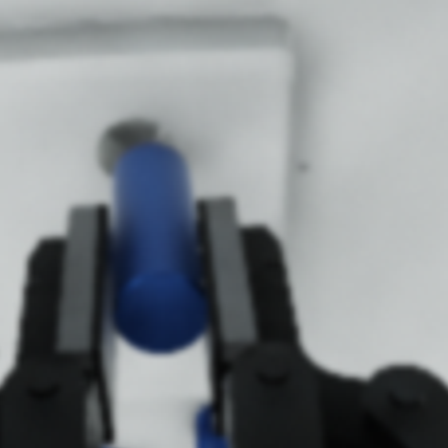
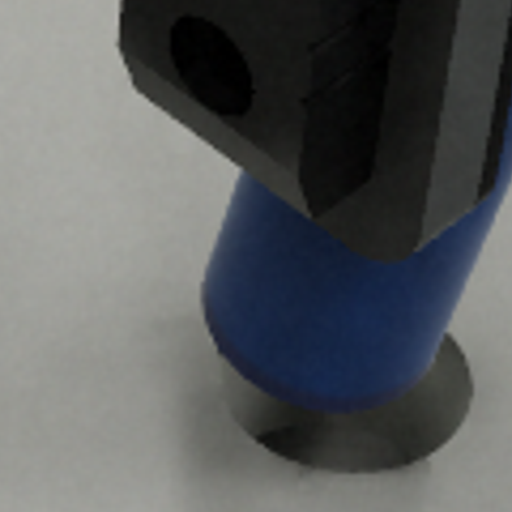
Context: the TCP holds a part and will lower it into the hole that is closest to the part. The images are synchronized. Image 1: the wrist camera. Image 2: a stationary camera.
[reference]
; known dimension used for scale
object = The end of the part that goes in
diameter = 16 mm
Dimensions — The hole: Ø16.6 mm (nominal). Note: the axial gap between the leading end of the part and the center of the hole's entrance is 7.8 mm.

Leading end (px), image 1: (151, 177)
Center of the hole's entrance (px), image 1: (136, 152)
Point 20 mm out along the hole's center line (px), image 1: (136, 215)
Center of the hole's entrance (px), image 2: (345, 377)
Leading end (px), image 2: (319, 313)
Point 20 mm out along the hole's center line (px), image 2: (373, 161)
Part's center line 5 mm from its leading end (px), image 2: (337, 270)
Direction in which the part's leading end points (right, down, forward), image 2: [-0.20, 0.58, 0.79]
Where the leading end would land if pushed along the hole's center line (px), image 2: (309, 395)
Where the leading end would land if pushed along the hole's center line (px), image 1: (150, 154)
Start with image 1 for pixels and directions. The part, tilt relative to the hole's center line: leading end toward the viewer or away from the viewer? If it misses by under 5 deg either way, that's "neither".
Away
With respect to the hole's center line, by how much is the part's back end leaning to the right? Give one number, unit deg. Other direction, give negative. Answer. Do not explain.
0.8
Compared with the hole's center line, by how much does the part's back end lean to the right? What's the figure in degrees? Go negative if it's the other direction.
0.8
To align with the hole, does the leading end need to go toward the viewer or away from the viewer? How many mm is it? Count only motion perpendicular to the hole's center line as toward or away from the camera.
0 mm
